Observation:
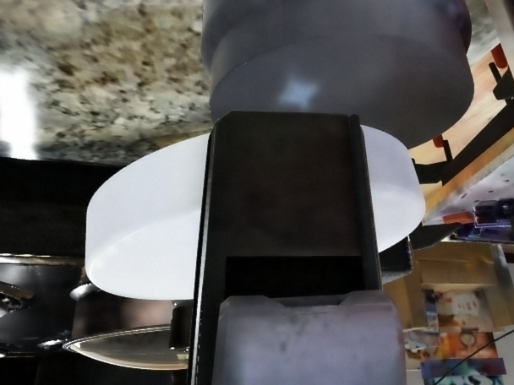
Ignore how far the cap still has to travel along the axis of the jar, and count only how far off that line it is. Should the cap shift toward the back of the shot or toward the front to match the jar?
Toward the front

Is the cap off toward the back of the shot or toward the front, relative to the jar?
Toward the back

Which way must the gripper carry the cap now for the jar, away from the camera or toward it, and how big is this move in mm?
Toward the camera, 3.0 mm.

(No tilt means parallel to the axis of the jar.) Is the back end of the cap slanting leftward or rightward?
It slants rightward.

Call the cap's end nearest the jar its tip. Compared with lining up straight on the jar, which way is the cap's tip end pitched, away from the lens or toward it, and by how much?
Away from the lens, 2°

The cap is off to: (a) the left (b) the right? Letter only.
a

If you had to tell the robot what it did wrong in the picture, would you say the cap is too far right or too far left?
I'd say it's too far left.

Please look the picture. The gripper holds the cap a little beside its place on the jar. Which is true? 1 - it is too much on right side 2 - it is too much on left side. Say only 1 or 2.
2
